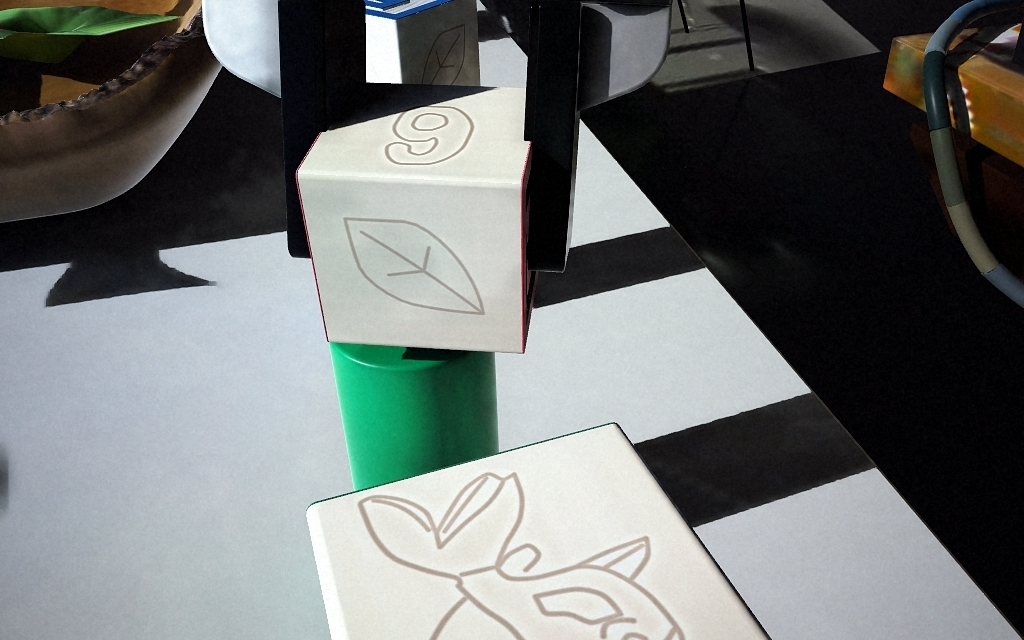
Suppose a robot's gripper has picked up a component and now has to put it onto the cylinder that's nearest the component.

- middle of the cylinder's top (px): [410, 316]
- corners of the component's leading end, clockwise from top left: [371, 238], [543, 247], [526, 357], [327, 344]
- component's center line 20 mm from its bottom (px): [434, 186]
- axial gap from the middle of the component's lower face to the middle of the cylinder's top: 7.2 mm
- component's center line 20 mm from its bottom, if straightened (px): [434, 181]
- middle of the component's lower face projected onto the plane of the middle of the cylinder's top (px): [445, 328]

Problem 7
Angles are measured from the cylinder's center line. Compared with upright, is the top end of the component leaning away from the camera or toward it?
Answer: toward

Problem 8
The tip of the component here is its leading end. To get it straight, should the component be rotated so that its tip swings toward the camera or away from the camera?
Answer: Toward the camera

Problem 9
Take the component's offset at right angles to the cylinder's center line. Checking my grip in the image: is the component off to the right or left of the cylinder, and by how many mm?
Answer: Right, 5.6 mm

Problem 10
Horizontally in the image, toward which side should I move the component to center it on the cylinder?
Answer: The left.

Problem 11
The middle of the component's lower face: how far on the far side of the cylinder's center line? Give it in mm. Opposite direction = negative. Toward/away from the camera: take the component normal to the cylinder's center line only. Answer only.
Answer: -4.6

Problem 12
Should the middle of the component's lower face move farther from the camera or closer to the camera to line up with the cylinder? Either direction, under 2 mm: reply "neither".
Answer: farther
